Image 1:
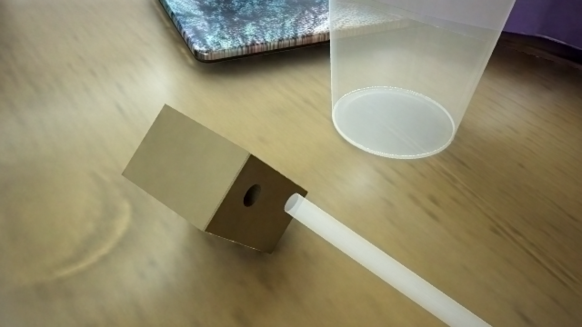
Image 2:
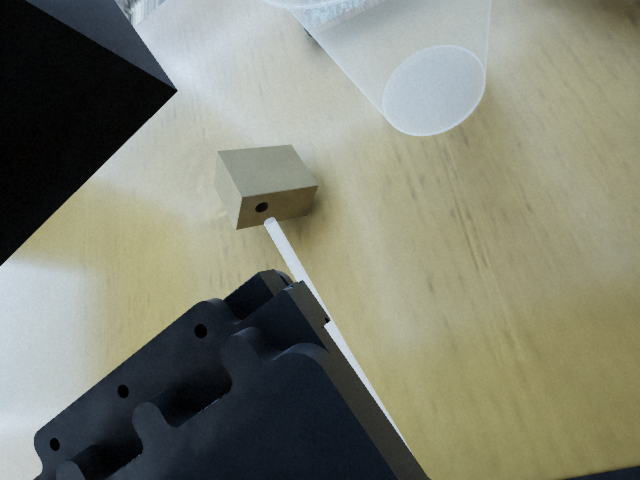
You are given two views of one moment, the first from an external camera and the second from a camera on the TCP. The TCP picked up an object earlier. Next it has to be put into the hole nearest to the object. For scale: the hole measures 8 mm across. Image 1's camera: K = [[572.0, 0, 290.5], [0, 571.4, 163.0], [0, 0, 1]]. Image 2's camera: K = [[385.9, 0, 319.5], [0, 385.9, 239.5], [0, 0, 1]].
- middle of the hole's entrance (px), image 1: [252, 195]
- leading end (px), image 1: [291, 202]
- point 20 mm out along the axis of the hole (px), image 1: [302, 226]
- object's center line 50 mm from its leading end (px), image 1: [437, 303]
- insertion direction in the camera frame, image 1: [-0.77, -0.43, 0.47]
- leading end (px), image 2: [269, 221]
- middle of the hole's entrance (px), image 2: [261, 207]
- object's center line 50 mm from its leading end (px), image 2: [314, 300]
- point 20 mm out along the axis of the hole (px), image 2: [276, 233]
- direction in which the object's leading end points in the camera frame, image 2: [-0.49, -0.77, 0.40]
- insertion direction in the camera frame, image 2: [-0.47, -0.75, 0.47]
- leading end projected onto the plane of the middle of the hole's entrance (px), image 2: [259, 202]
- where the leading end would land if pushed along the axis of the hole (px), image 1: [256, 181]

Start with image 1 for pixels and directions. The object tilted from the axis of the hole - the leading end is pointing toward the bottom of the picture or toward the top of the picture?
up

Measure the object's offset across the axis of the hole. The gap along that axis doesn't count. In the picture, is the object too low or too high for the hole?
It's too high in the picture.

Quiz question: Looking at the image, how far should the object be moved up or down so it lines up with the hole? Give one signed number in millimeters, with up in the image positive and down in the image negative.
-4 mm

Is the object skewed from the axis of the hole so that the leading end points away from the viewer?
no

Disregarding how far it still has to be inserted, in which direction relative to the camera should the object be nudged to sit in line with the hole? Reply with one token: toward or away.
away

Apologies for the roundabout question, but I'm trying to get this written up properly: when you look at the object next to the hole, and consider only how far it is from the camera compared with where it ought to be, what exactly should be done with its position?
Move it farther from the camera
